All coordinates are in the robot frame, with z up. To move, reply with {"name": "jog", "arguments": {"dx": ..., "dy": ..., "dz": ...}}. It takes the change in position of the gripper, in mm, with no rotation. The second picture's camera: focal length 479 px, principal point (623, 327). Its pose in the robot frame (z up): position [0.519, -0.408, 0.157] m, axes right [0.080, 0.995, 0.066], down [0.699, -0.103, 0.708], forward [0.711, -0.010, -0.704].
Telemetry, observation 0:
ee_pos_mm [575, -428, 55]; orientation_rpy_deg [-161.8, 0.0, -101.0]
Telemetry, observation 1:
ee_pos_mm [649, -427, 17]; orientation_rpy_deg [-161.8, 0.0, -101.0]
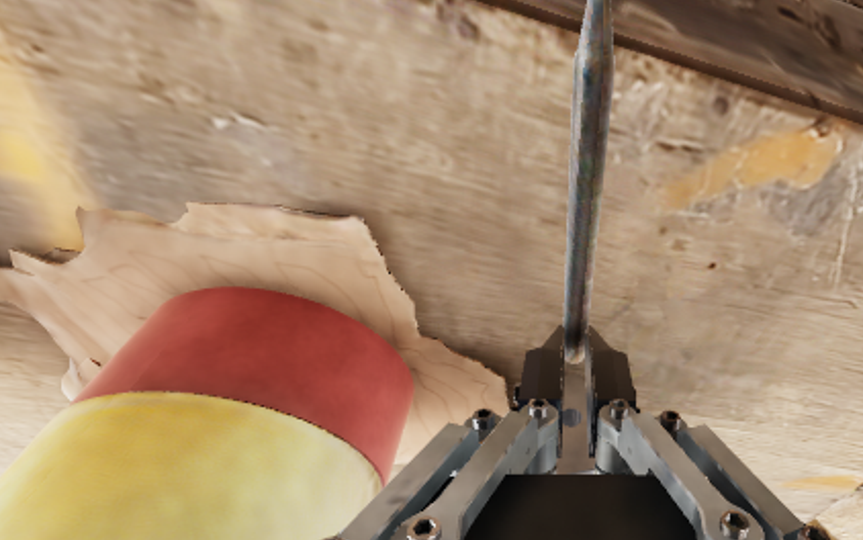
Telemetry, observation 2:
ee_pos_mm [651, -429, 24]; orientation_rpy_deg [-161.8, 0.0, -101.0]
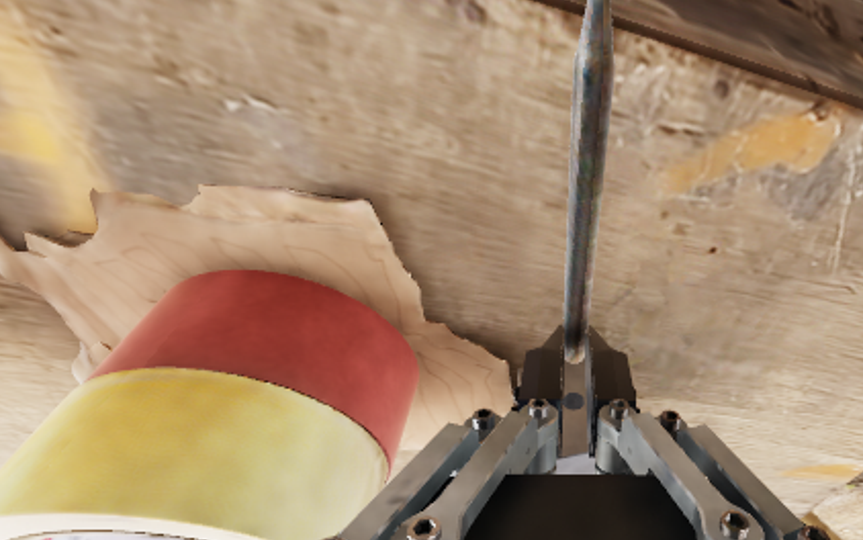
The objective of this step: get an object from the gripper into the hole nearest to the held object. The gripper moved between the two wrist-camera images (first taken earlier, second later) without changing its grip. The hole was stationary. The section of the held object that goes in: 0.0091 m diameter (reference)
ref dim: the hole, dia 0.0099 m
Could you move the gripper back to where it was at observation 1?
{"name": "jog", "arguments": {"dx": -2, "dy": 2, "dz": -7}}
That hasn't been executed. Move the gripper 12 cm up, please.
{"name": "jog", "arguments": {"dx": 0, "dy": 0, "dz": 120}}
